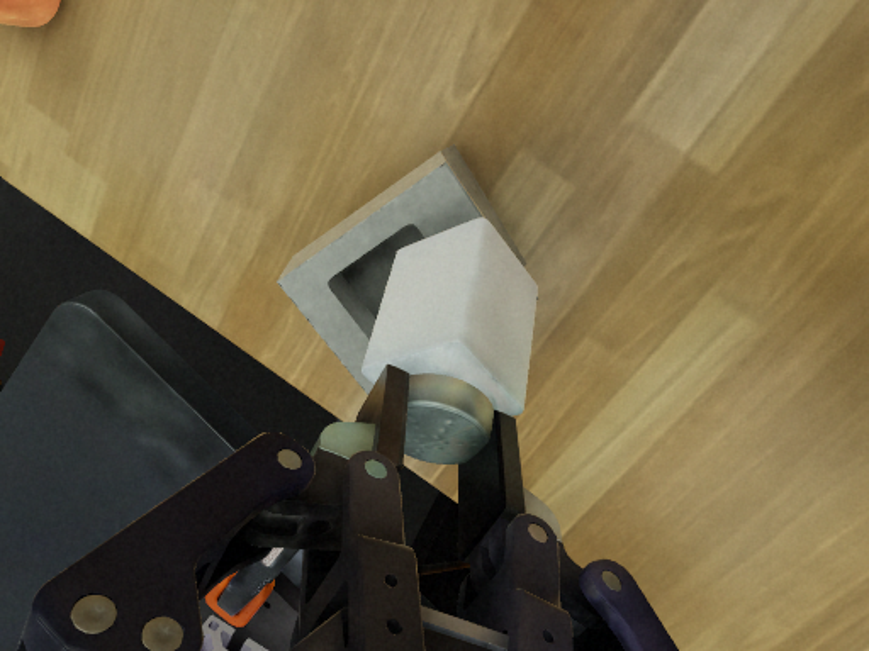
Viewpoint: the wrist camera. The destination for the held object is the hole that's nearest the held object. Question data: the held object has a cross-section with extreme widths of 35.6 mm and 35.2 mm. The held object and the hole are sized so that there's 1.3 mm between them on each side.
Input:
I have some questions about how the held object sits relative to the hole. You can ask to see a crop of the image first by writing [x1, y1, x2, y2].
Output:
[170, 30, 670, 530]
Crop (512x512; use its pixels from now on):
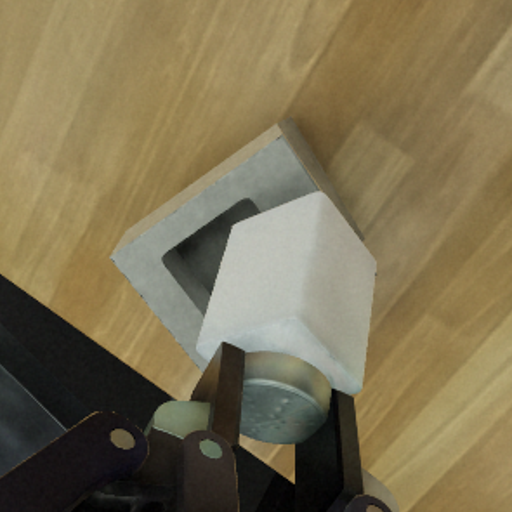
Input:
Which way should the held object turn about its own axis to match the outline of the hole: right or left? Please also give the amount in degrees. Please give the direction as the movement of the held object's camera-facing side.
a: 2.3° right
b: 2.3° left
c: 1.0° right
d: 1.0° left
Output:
b
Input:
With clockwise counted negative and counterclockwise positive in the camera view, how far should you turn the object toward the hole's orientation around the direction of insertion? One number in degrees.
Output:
+2.3°
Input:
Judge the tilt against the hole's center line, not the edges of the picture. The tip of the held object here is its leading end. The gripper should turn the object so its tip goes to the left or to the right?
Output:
So the tip goes to the left.
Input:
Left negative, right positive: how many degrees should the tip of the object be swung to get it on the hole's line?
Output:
-12.1°
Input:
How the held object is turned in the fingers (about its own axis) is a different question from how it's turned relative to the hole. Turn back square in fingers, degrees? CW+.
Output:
-29.9°
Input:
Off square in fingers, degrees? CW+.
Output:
+29.9°
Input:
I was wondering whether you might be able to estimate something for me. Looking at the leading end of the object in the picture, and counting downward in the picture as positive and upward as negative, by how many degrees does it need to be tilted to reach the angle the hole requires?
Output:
+30.6°
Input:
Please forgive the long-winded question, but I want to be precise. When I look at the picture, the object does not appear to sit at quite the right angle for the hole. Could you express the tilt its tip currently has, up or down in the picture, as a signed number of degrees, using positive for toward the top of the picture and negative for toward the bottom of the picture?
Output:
+30.6°
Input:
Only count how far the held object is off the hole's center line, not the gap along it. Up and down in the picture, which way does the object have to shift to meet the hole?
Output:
Down
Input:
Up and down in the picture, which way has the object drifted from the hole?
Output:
Up
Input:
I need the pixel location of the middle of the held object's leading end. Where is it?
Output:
(305, 242)
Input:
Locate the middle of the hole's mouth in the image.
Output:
(235, 270)
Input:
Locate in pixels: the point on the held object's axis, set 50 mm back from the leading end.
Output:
(279, 369)
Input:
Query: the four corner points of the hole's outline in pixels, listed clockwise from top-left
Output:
(158, 257), (248, 194), (311, 283), (223, 342)
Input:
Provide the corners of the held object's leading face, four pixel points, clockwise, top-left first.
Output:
(229, 222), (322, 185), (380, 262), (290, 291)
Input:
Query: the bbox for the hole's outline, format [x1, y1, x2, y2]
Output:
[158, 194, 311, 342]
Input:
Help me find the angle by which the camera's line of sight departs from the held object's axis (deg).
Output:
45.5°
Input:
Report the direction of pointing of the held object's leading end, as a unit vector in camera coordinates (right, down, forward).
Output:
[0.18, -0.75, 0.63]
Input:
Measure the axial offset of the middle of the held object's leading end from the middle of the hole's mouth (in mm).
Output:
15.2 mm
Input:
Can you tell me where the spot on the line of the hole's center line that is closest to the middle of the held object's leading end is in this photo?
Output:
(235, 283)
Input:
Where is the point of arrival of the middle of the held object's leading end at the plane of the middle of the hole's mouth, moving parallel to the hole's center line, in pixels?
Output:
(301, 231)
